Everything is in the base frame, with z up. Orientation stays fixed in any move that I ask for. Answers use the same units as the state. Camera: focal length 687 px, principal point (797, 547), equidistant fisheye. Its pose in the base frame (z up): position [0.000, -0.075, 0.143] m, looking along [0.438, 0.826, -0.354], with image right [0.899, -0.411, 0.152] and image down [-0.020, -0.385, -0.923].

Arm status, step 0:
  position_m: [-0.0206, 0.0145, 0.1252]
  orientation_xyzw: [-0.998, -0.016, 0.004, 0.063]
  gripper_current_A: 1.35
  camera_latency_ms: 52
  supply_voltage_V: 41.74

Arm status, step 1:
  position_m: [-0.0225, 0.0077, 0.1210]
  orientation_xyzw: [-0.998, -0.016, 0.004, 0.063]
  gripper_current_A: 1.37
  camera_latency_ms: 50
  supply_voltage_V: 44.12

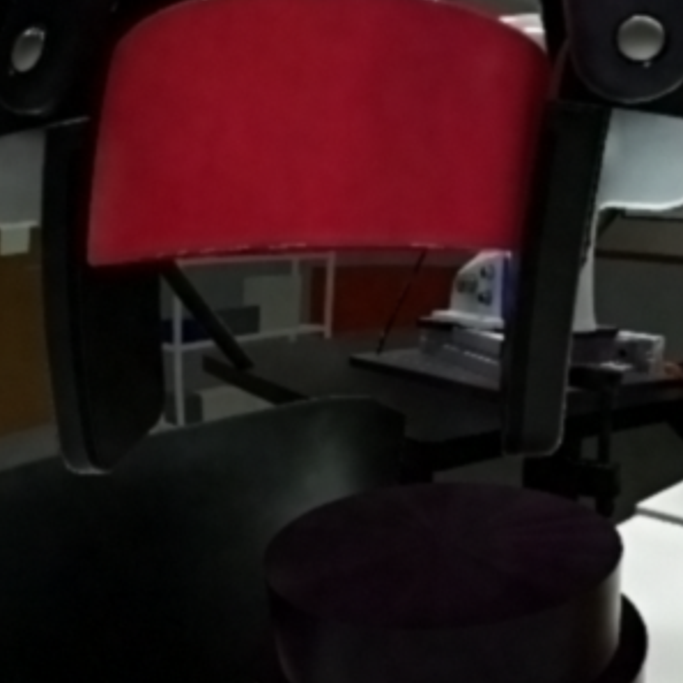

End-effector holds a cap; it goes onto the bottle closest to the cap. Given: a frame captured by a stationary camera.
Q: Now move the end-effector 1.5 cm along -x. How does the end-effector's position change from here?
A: [-0.0150, 0.0000, 0.0000]
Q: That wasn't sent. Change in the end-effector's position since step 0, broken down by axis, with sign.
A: [-0.0019, -0.0068, -0.0042]
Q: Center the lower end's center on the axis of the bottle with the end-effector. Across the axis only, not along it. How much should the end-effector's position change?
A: [0.0169, -0.0043, 0.0000]
